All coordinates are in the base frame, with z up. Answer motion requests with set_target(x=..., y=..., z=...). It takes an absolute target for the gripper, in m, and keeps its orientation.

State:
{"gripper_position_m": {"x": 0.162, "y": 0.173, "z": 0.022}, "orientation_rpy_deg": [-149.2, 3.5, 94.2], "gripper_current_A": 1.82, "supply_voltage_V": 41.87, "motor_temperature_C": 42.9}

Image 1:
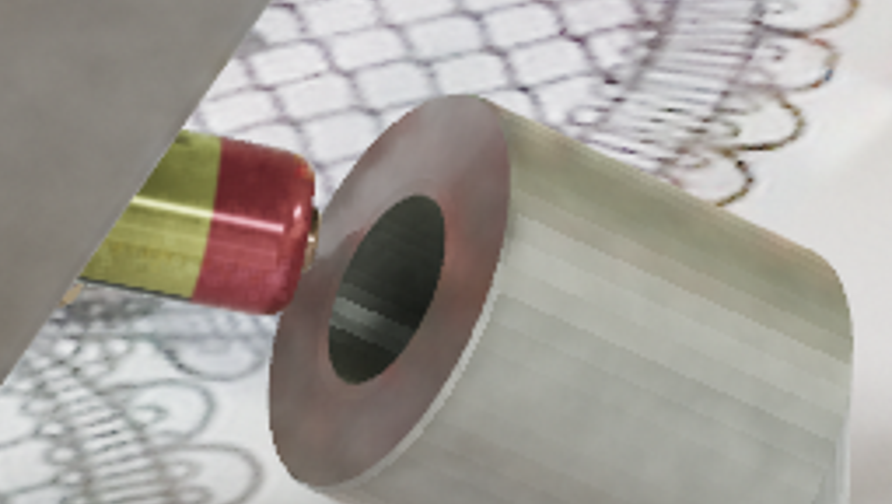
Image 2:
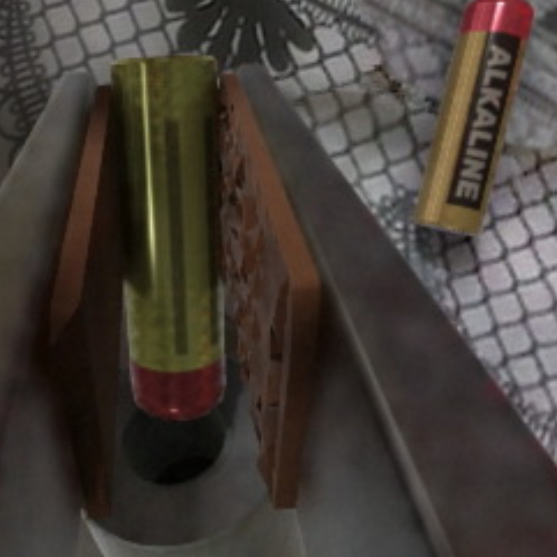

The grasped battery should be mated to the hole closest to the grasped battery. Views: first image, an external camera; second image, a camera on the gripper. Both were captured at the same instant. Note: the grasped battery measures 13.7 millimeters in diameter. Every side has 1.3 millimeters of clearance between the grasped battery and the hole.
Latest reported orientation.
[-149.2, 3.5, 94.2]
